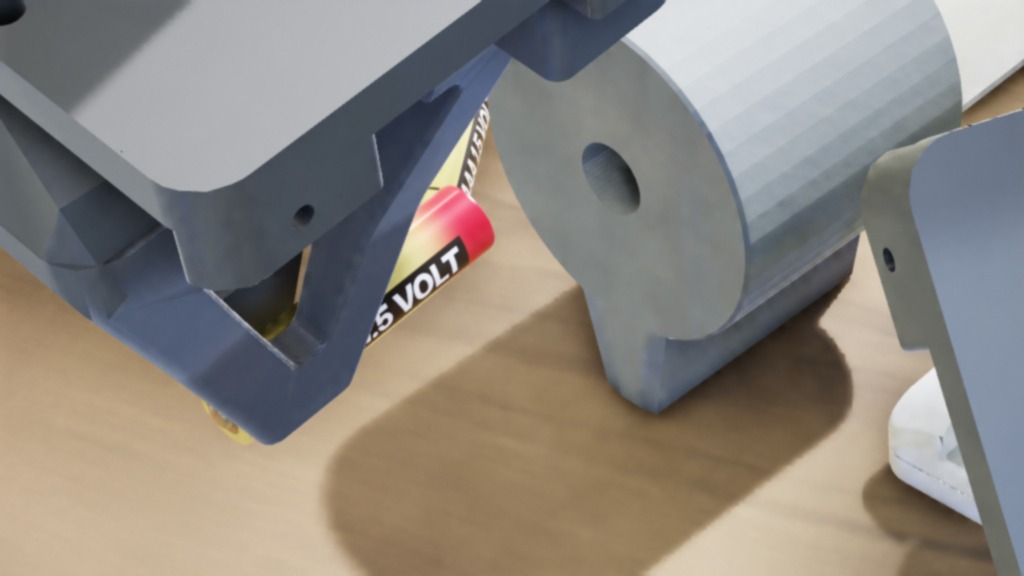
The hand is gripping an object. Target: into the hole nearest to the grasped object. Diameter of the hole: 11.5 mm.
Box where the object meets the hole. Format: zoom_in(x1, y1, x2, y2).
zoom_in(330, 0, 670, 340)
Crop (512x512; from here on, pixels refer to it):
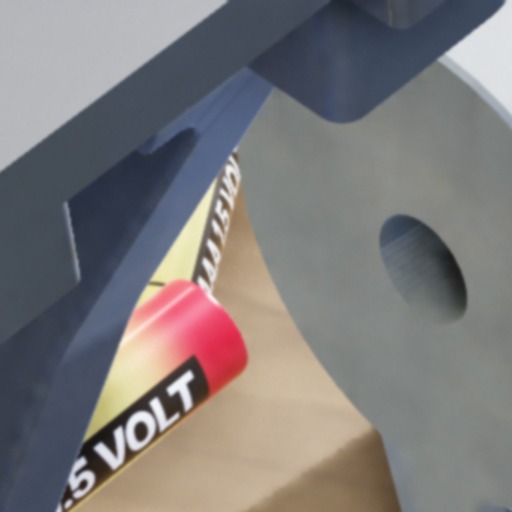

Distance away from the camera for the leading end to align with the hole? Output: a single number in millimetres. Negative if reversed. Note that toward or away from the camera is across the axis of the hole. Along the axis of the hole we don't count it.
5.3

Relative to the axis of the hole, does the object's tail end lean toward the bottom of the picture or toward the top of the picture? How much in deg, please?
6° down

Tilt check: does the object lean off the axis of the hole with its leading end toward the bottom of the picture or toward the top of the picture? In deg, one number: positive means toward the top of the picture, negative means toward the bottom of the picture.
6

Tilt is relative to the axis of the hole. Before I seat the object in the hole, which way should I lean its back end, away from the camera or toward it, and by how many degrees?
Toward the camera, by 5 degrees.
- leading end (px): [210, 323]
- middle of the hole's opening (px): [422, 270]
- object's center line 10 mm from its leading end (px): [127, 390]
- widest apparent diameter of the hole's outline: 125 px
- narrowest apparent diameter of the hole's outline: 66 px
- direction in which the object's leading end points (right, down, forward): [0.71, -0.59, 0.39]
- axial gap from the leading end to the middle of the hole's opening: 24.8 mm
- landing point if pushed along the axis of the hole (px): [412, 196]
